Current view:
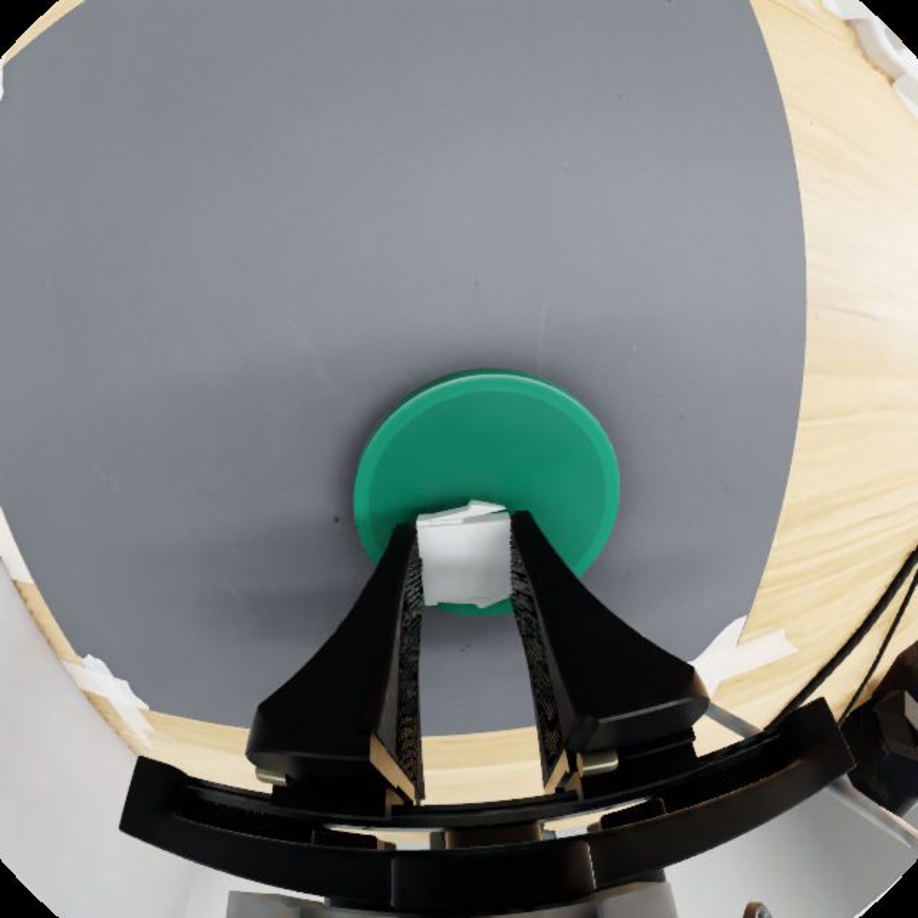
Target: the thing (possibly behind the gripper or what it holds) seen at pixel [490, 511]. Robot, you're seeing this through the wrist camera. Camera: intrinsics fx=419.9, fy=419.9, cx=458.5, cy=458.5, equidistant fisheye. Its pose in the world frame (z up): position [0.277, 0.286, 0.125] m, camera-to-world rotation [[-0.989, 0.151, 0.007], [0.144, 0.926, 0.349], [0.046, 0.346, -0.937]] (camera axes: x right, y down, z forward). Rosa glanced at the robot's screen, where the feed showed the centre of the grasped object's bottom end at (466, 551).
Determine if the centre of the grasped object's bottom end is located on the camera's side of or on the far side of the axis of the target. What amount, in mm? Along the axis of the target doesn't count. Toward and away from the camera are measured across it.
6 mm to the far side
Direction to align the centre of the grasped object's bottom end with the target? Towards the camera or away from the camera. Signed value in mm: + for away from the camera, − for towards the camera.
-6
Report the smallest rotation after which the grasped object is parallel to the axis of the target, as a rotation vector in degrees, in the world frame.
[-14, 0, 0]
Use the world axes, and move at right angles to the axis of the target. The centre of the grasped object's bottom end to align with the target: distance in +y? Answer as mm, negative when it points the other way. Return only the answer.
-6
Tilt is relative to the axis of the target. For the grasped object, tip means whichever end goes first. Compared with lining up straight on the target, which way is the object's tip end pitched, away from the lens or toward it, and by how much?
Away from the lens, 14°
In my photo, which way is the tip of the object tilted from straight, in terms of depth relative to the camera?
Away from the camera
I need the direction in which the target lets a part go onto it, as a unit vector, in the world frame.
[0.00, 0.00, -1.00]
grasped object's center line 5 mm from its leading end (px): (466, 557)
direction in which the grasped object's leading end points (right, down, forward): [-0.02, -0.10, 0.99]
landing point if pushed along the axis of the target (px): (464, 533)
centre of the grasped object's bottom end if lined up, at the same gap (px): (495, 529)
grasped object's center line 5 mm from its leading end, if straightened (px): (467, 560)
